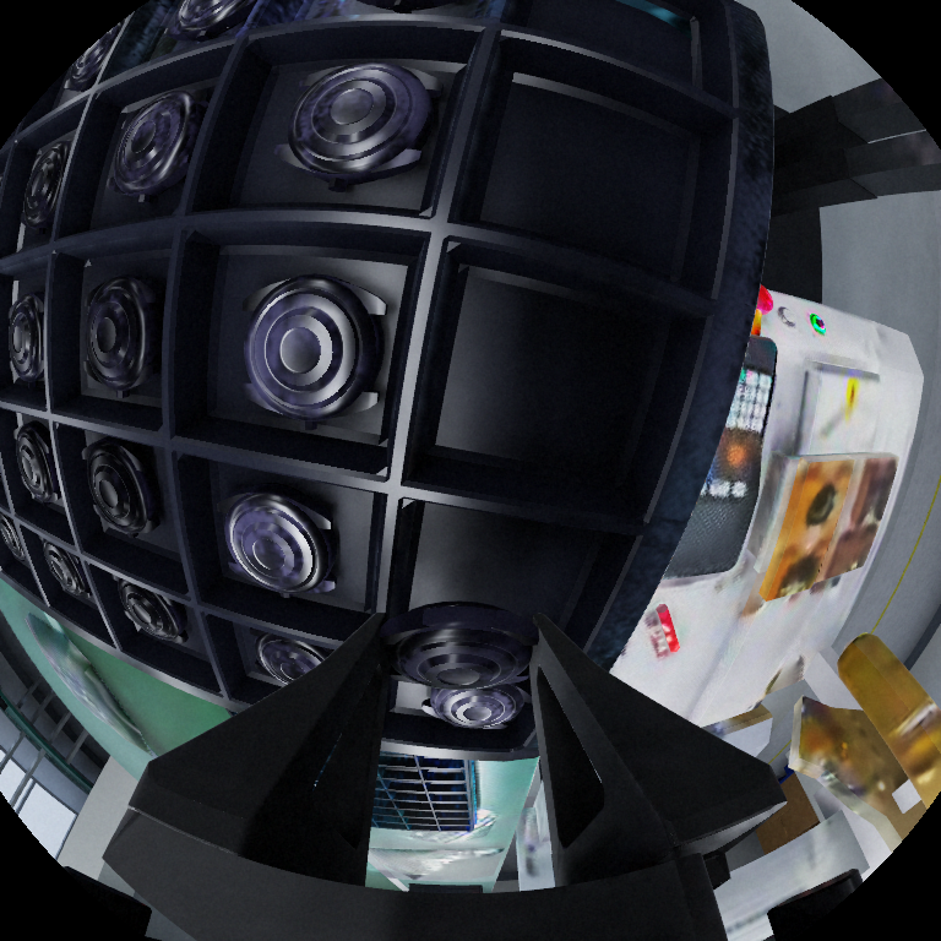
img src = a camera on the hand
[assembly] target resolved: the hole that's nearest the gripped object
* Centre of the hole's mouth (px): [503, 605]
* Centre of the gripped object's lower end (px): [459, 637]
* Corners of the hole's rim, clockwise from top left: [400, 497], [642, 536], [573, 674], [382, 654]
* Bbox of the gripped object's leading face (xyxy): [389, 597, 529, 666]
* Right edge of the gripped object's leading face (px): [529, 633]
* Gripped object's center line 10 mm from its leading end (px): [459, 668]
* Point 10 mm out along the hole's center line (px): [505, 629]
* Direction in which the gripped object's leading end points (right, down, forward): [-0.01, -0.59, 0.80]
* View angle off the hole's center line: 42°
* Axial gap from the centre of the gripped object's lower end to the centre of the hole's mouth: 9.4 mm
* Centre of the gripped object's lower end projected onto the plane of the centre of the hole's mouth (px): [459, 615]
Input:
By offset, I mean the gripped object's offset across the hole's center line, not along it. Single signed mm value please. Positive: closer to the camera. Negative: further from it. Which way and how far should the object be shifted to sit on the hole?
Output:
2.9
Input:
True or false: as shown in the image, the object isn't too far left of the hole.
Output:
False
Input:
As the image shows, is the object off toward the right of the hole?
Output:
No
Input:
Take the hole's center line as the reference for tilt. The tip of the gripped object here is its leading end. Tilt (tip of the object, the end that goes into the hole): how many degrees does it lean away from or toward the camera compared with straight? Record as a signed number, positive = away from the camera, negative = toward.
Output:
-15°
